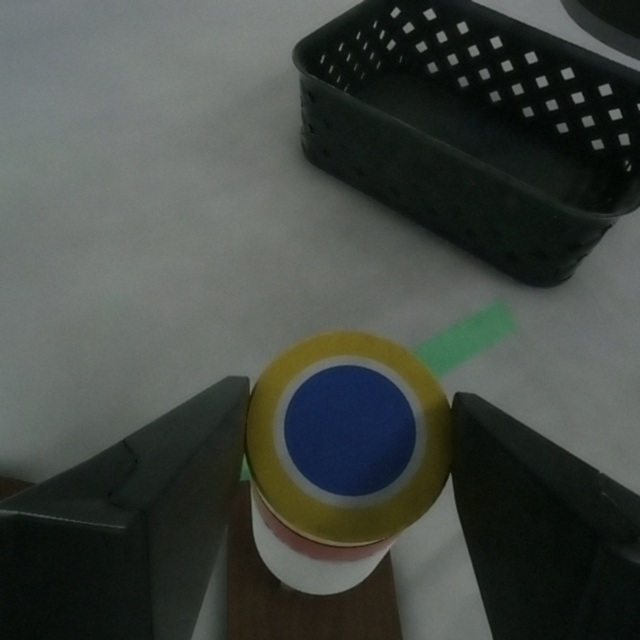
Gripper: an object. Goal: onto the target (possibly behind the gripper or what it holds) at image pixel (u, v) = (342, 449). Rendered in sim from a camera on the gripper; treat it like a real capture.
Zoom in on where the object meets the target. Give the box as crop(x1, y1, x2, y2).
crop(140, 250, 490, 600)
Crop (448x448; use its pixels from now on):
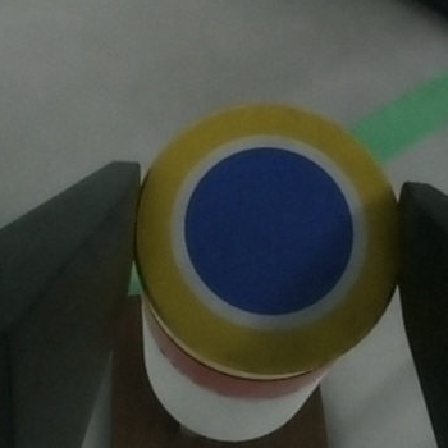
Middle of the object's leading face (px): [261, 246]
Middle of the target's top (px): [259, 255]
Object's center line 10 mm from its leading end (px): [267, 232]
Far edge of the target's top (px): [289, 156]
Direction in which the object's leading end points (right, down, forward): [-0.05, 0.42, 0.91]
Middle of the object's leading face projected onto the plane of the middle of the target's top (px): [258, 257]
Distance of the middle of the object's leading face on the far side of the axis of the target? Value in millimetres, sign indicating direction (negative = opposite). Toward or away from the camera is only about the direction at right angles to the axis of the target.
-0.5
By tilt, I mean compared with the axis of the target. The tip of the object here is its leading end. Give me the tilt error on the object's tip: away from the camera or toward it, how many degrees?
Away from the camera, 11°
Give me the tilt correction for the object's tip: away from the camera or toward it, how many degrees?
Toward the camera, 11°
